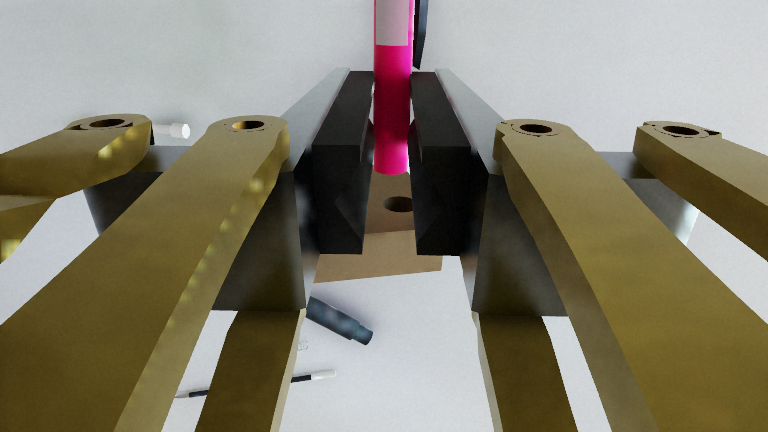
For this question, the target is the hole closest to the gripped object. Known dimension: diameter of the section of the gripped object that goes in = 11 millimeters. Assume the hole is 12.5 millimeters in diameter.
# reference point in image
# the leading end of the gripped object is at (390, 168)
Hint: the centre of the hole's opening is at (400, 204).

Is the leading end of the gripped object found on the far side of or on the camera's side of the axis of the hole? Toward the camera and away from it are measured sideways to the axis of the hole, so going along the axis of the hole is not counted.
Camera's side
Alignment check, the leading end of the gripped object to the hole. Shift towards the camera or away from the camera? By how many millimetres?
6 mm away
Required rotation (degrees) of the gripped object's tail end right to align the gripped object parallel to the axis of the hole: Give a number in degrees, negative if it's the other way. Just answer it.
1
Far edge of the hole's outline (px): (400, 196)
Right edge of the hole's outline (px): (418, 204)
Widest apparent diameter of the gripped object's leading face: 34 px
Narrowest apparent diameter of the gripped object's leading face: 12 px
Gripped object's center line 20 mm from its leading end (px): (391, 105)
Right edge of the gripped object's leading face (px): (407, 168)
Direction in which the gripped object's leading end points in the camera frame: [-0.01, 0.89, 0.46]
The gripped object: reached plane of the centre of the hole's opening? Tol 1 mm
No
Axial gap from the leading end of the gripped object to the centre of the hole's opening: 16 mm
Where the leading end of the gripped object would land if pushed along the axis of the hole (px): (389, 212)
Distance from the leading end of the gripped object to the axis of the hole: 7 mm
